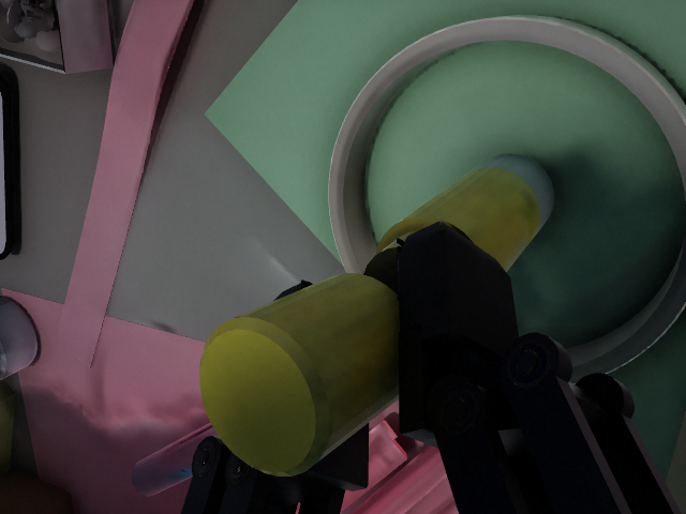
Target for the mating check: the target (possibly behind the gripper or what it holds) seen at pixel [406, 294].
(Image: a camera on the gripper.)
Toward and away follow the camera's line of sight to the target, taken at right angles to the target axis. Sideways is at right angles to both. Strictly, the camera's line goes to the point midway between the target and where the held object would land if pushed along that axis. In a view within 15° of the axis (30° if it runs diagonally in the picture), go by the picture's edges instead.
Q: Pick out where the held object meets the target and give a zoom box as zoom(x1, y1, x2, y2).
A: zoom(170, 150, 500, 480)
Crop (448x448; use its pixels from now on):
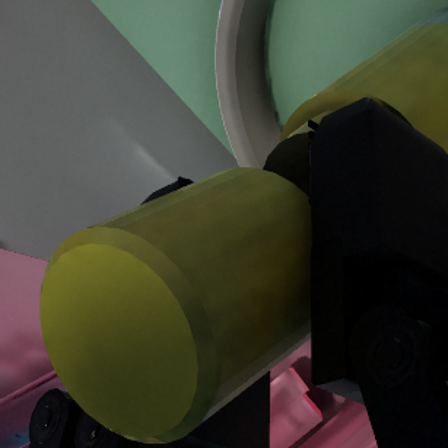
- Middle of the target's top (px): (321, 196)
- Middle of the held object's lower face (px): (257, 258)
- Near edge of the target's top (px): (365, 154)
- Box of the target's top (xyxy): [260, 131, 387, 257]
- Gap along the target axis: 13.3 mm
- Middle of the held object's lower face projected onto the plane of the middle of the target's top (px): (305, 212)
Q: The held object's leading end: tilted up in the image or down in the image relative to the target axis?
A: Down
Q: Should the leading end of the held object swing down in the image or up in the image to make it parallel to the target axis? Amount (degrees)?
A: Up, 8 degrees
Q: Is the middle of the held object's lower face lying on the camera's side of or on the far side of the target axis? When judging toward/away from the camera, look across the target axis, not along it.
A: Far side
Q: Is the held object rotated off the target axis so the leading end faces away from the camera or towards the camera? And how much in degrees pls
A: 0 degrees
